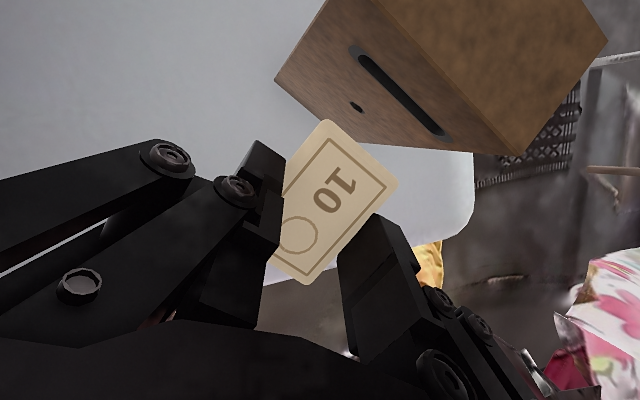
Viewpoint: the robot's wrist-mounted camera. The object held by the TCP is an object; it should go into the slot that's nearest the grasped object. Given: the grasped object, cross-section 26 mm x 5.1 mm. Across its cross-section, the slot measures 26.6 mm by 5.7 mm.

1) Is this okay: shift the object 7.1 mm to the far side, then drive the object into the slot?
No. That move goes the wrong way. Tilt the object's back end 4° right and 8° to the near side, pivoting on its leading end. Shift the object 7.1 mm to the near side. Then slide it straight in.
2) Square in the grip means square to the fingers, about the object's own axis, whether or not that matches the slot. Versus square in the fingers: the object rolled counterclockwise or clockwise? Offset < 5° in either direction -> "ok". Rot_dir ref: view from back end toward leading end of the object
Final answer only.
ok
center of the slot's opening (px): (402, 98)
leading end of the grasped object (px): (365, 150)
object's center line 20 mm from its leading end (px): (313, 211)
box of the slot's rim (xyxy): [358, 55, 444, 135]
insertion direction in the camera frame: [0.60, -0.80, -0.02]
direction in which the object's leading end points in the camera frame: [0.64, -0.75, -0.16]
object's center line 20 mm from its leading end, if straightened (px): (316, 215)
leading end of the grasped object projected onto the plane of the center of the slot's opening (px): (397, 108)
